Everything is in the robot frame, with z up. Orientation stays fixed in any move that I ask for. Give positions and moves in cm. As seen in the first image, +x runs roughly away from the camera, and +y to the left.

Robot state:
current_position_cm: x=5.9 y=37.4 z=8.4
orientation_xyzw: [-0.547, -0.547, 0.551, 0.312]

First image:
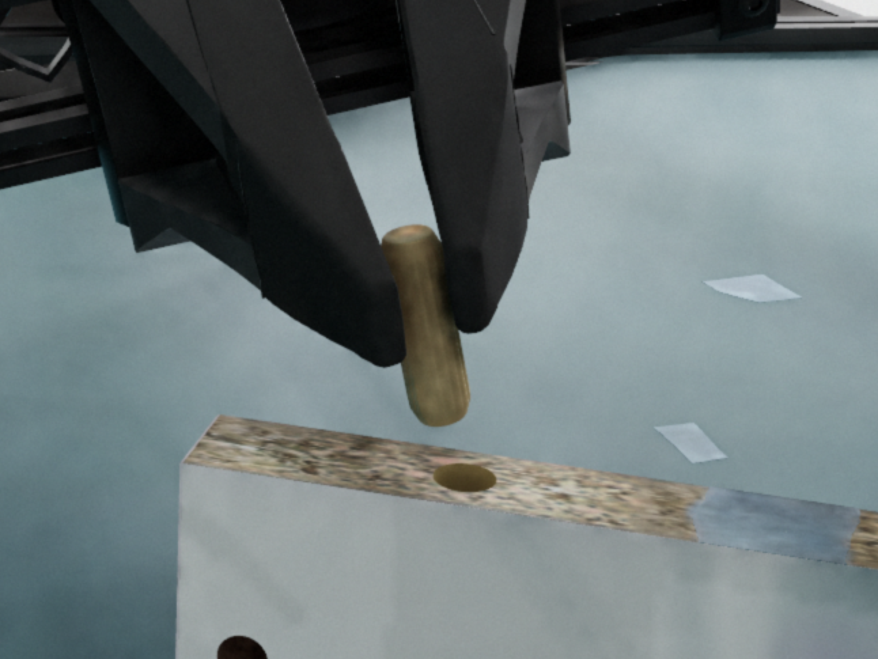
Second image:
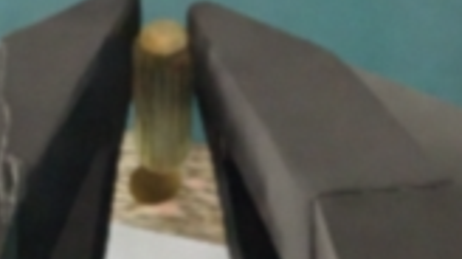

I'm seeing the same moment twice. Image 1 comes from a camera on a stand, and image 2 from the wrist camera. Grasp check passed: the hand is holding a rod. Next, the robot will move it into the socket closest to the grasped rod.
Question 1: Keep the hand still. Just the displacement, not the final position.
x=0.0 y=0.0 z=0.0
